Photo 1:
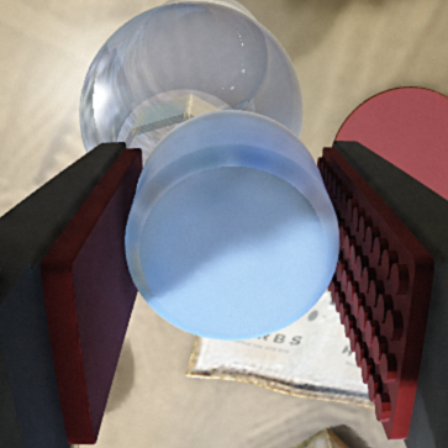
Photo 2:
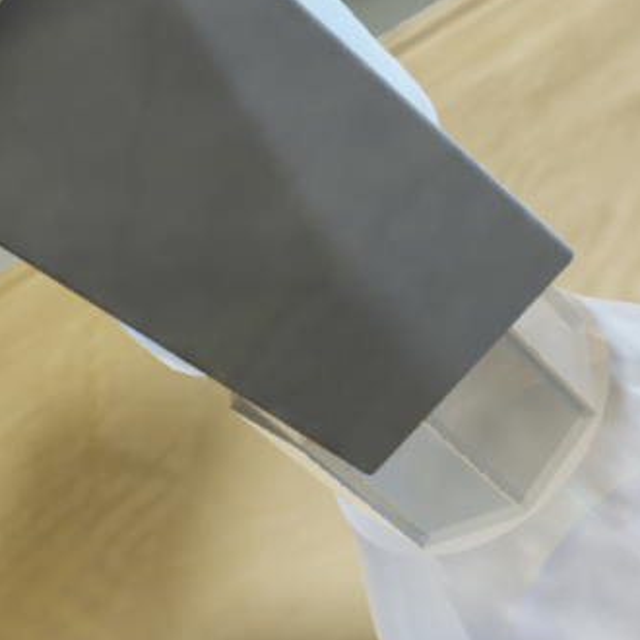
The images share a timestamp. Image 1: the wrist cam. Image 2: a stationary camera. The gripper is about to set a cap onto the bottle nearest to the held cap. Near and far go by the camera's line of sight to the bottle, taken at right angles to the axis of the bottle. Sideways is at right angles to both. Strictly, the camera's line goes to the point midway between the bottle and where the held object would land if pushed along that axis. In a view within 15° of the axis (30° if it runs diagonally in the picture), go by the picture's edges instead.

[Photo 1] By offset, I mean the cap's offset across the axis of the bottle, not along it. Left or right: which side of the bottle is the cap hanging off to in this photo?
right
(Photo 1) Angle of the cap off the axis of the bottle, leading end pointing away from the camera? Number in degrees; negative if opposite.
-0.9
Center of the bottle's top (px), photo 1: (179, 185)
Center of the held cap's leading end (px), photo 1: (230, 198)
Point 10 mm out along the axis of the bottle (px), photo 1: (176, 204)
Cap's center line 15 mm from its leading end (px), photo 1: (231, 233)
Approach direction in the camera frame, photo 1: [-0.04, -0.49, 0.87]
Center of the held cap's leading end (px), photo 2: (285, 223)
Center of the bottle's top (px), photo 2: (348, 308)
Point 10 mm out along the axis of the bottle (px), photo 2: (278, 243)
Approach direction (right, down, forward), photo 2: [0.65, 0.48, 0.59]
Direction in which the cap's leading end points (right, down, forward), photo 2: [0.63, 0.49, 0.60]
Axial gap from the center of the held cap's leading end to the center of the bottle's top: 4.3 mm
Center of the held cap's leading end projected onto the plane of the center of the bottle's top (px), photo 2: (313, 250)
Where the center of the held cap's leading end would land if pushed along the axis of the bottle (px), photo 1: (229, 190)
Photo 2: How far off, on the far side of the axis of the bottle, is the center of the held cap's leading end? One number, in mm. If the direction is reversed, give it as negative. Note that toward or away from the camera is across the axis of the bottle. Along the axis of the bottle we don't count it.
8.9
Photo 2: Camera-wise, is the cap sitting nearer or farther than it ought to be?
farther
